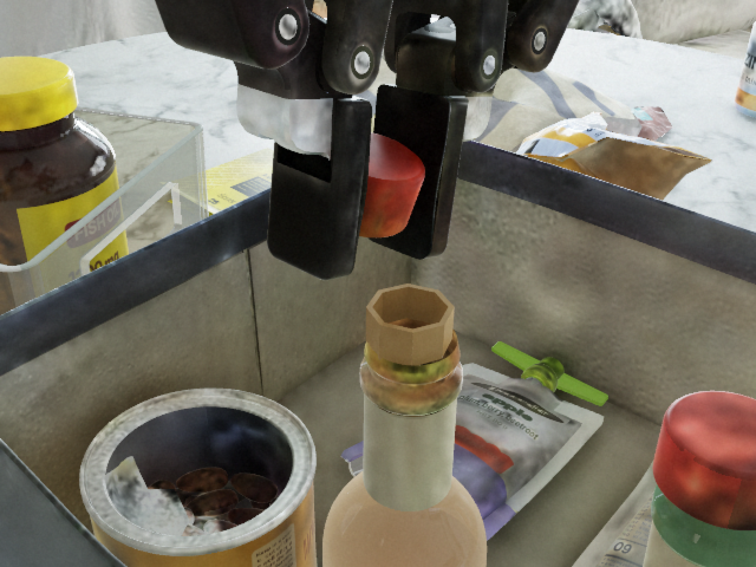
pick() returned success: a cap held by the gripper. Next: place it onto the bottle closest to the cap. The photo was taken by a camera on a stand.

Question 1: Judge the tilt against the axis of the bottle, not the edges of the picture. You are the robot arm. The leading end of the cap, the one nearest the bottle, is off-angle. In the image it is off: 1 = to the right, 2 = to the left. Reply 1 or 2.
2
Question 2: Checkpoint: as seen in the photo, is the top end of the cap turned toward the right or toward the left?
right
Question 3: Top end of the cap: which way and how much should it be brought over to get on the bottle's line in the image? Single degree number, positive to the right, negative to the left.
-15°
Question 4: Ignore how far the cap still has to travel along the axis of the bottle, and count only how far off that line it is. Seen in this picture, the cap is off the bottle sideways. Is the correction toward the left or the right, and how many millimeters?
Toward the right, 12.9 mm
